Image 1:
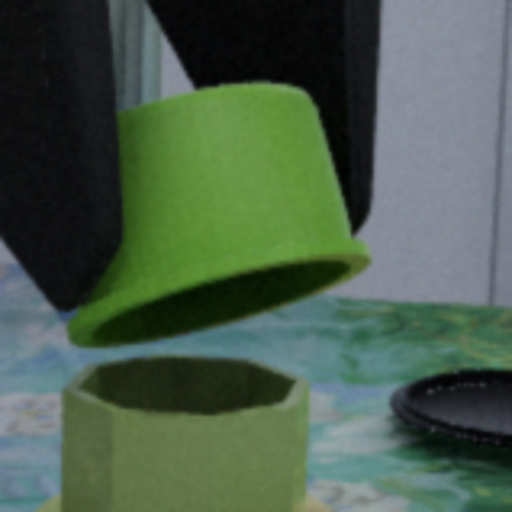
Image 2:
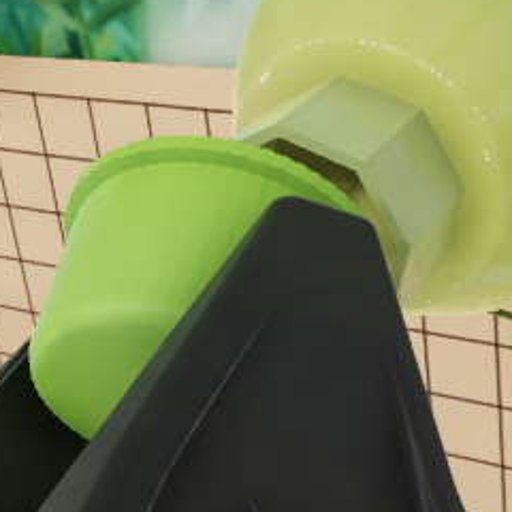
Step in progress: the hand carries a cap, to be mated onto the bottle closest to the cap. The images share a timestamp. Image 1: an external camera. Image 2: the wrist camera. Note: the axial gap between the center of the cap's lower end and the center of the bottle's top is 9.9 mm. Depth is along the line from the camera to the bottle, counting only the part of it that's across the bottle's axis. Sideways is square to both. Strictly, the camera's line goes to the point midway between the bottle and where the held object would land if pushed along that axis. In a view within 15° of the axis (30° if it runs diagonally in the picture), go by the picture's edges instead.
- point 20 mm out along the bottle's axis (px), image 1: x=192, y=202
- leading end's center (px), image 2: x=223, y=247
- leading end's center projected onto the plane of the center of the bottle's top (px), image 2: x=269, y=207
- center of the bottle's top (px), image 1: x=188, y=384
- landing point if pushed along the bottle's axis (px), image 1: x=219, y=392
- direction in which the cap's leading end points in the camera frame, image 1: [0.28, 0.95, -0.15]
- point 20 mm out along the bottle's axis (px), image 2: x=200, y=328
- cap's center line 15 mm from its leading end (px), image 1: x=186, y=168
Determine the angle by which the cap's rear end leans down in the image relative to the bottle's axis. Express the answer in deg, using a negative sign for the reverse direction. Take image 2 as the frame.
27
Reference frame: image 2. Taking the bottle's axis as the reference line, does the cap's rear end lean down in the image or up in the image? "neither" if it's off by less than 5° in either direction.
down
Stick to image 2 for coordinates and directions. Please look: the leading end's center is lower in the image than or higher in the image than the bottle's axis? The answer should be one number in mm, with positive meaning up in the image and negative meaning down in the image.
5
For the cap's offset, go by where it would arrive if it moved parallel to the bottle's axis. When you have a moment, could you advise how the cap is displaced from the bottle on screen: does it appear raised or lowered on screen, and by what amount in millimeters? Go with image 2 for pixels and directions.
Raised, 5 mm
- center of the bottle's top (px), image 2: x=297, y=239
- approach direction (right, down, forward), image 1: [-0.05, 0.98, 0.20]
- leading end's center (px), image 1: x=222, y=302
